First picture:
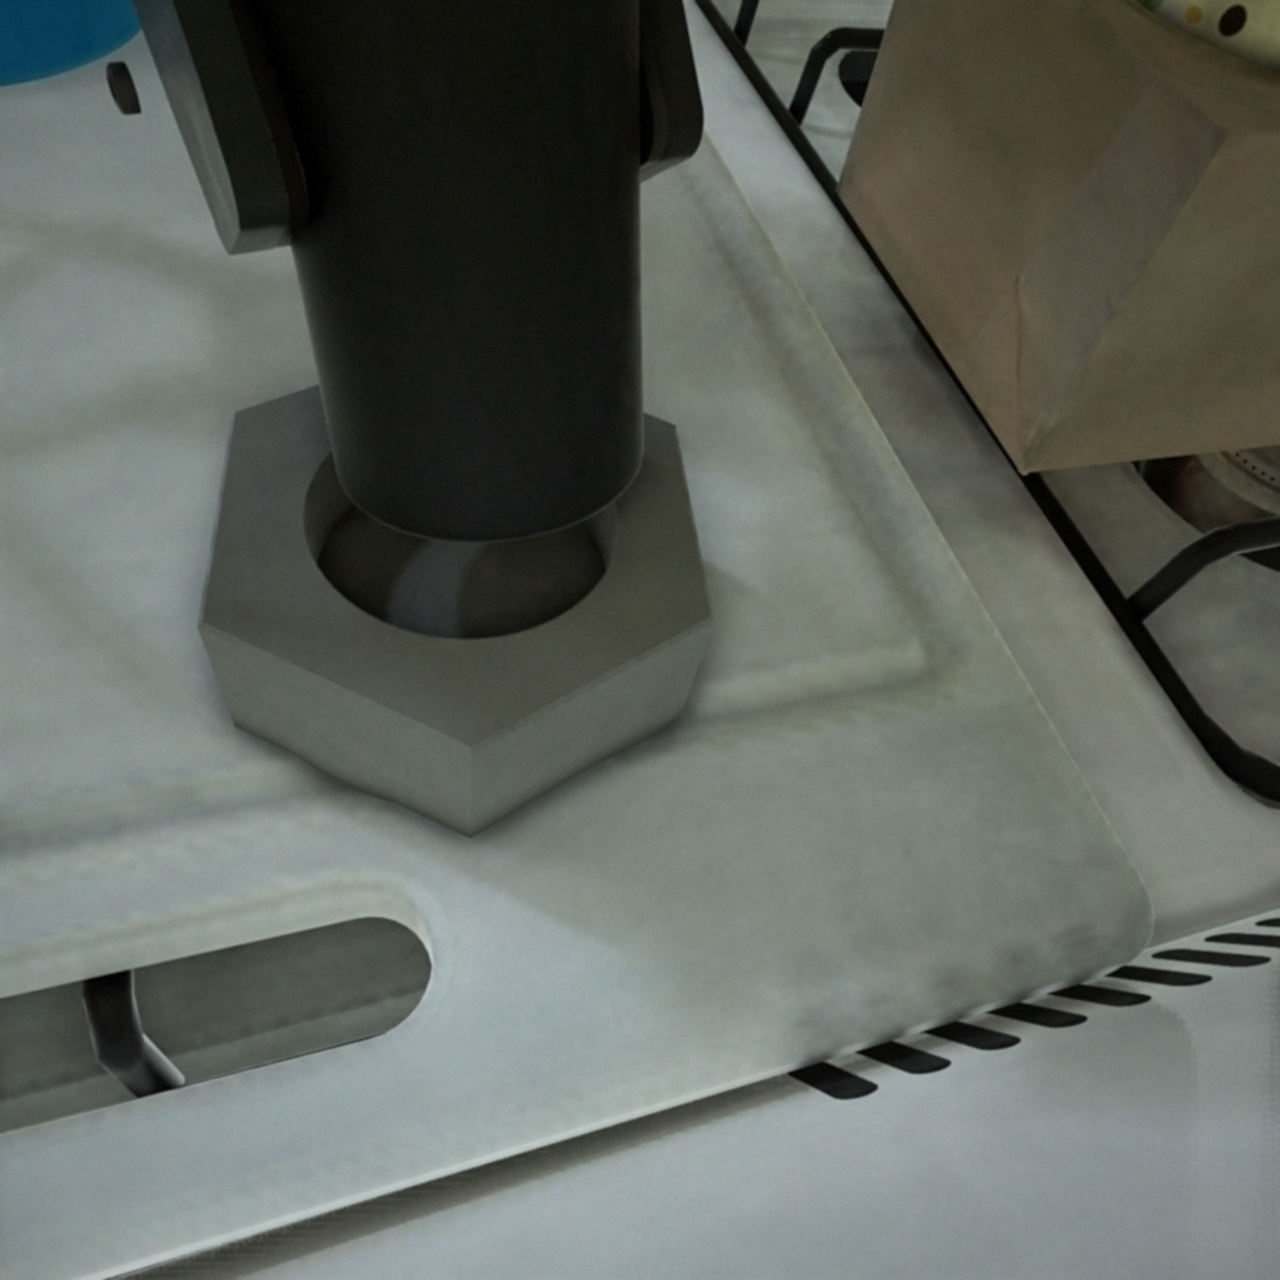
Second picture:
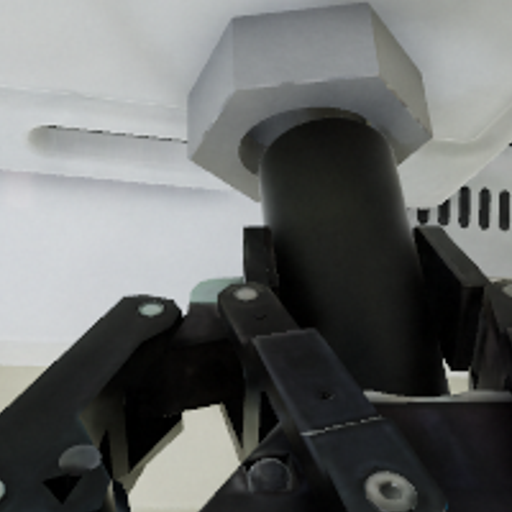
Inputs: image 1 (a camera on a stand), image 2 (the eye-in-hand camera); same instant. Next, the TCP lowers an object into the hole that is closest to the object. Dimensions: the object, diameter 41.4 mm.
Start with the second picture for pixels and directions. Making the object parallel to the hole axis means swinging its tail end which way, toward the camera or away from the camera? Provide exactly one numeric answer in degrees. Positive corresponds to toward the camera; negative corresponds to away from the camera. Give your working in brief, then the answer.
If it were straight, the object would be seen about 59° from end-on
It's seen about 44° from end-on
Its tail end leans 59 - 44 = 15° toward the camera, so its leading end points away from the camera
Final answer: -15

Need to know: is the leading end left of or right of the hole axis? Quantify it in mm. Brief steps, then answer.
Leading end at x=324, y=167, hole at x=308, y=149
Gap along the axis ≈ 7.2 mm
Pushed straight in, it lands at x=322, y=147
Its miss has a component of 15.0 px right
Scale that way ≈ 3.24 px/mm
Offset = 15.0 / 3.24 = 4.6 mm
Final answer: right, 4.6 mm

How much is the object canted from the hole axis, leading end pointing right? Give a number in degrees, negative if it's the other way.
-2
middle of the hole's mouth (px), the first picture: x=465, y=511
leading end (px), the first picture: x=493, y=461
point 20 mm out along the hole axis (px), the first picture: x=465, y=402
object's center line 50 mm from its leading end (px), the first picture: x=445, y=42
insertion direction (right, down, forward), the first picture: [-0.15, 0.57, 0.81]
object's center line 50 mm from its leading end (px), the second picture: x=346, y=302
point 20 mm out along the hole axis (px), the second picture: x=313, y=206
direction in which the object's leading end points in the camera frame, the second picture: [-0.01, -0.75, 0.66]
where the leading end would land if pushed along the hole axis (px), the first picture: x=492, y=497
